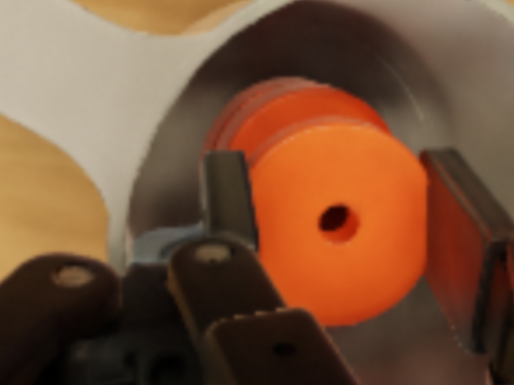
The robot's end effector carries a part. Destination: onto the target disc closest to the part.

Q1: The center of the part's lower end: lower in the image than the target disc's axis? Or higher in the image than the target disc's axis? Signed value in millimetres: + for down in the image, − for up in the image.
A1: 4
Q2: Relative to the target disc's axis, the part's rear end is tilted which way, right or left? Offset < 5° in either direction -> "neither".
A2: left
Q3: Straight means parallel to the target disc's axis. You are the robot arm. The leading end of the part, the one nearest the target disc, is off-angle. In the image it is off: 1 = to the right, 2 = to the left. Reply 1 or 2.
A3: 1
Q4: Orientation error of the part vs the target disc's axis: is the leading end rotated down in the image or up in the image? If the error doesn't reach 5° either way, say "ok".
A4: ok
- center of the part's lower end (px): [327, 215]
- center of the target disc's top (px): [313, 183]
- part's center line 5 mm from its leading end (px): [332, 221]
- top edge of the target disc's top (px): [315, 87]
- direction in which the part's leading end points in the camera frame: [-0.05, -0.01, 1.00]
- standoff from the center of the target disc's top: 9 mm
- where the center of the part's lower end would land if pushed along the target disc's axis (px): [312, 203]
